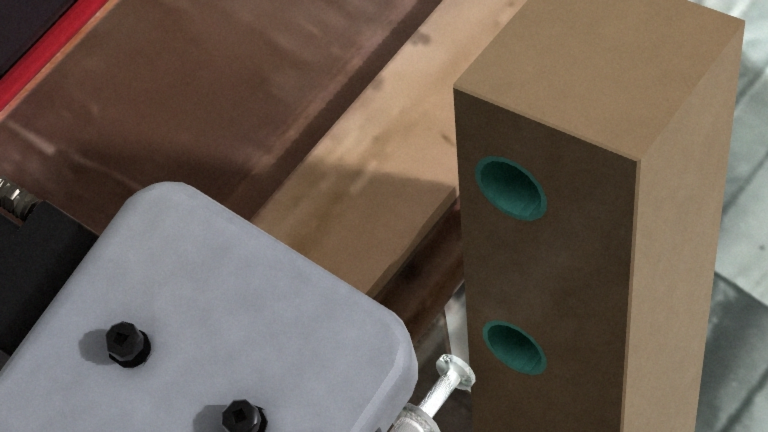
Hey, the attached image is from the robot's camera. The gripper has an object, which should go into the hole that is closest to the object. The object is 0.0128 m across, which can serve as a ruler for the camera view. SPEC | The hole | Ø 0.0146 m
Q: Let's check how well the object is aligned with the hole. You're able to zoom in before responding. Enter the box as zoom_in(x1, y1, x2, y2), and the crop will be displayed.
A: zoom_in(340, 222, 550, 432)
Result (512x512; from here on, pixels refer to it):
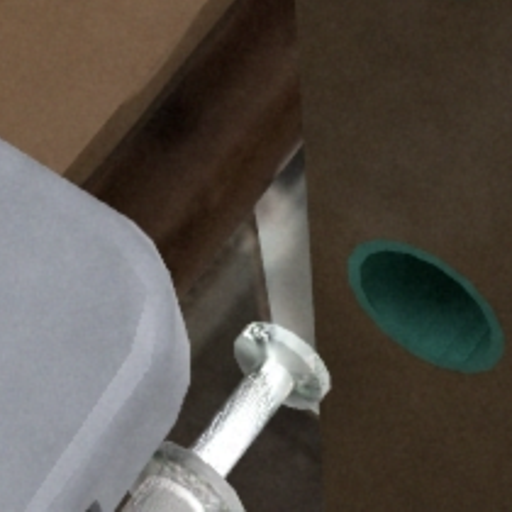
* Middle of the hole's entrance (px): (425, 306)
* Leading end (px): (286, 360)
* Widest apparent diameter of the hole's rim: 154 px
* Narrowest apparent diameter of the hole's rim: 78 px
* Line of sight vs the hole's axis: 59 degrees
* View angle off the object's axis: 60 degrees
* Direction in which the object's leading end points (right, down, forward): [0.56, -0.64, 0.53]
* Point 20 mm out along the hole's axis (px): (315, 454)
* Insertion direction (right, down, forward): [0.56, -0.65, 0.52]
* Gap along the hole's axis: 12.7 mm
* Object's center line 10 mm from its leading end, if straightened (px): (229, 434)
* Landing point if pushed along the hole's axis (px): (356, 268)
